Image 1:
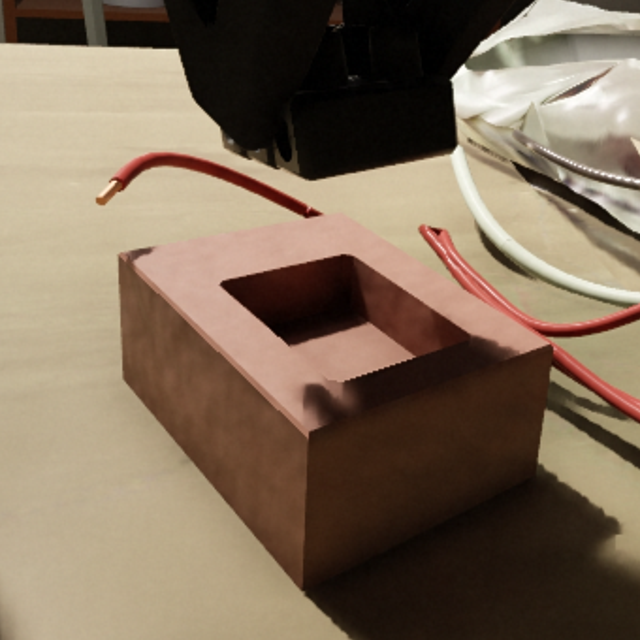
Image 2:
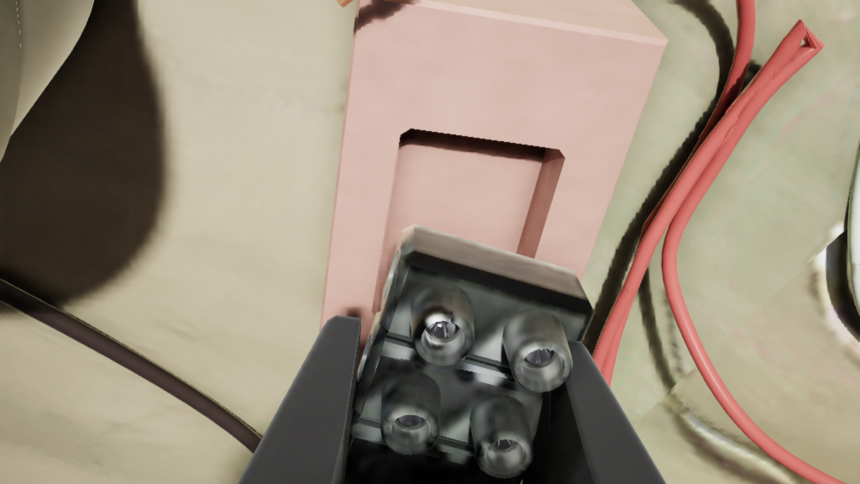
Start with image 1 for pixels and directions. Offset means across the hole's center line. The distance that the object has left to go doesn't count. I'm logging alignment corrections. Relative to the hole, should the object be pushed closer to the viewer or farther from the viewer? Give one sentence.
It should be pushed farther from the viewer.
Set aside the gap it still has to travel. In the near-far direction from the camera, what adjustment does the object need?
Move it farther from the camera.
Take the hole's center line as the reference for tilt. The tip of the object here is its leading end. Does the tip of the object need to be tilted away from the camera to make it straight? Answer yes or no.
yes
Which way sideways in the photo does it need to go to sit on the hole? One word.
right
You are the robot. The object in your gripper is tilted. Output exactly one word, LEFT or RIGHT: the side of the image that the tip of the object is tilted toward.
RIGHT
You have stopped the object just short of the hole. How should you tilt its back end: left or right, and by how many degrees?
Right, 10°
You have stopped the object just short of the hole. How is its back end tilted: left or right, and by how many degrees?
Left, 10°
